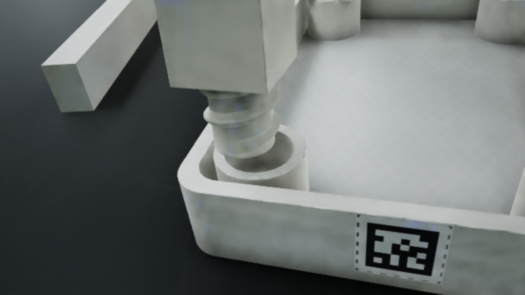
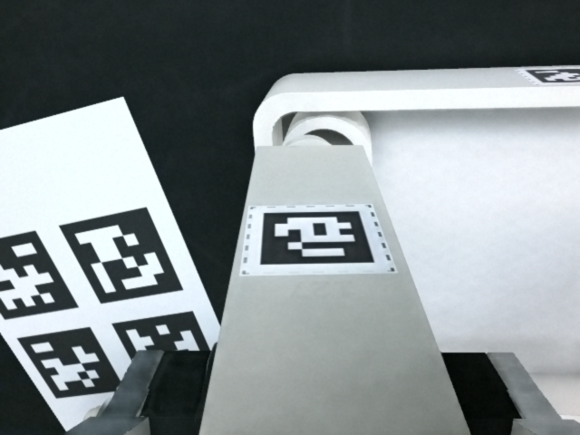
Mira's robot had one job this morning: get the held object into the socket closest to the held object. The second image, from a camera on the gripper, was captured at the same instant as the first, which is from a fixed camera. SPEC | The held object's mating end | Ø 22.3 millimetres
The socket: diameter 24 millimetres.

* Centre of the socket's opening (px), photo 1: (258, 149)
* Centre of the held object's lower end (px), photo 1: (245, 143)
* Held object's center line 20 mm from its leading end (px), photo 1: (238, 88)
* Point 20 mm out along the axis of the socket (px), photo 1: (252, 100)
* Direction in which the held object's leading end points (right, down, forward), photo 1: [0.08, 0.86, 0.51]
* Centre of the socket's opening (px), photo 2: (324, 162)
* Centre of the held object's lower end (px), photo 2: (307, 162)
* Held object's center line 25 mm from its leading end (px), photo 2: (309, 192)
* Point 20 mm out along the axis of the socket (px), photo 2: (320, 185)
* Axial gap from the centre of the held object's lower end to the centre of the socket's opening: 6.1 mm
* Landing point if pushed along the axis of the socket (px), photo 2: (308, 155)
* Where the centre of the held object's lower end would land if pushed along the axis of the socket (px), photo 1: (247, 158)

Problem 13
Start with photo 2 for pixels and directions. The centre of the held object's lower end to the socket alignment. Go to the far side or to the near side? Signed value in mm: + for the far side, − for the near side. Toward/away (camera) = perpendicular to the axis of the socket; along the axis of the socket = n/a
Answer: 1.4

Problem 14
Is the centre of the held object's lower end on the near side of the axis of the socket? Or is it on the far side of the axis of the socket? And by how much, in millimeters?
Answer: 1.4 mm to the near side

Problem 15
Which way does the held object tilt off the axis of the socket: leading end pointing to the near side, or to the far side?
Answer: Far side

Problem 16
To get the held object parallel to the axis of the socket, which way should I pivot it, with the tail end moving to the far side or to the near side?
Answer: Far side
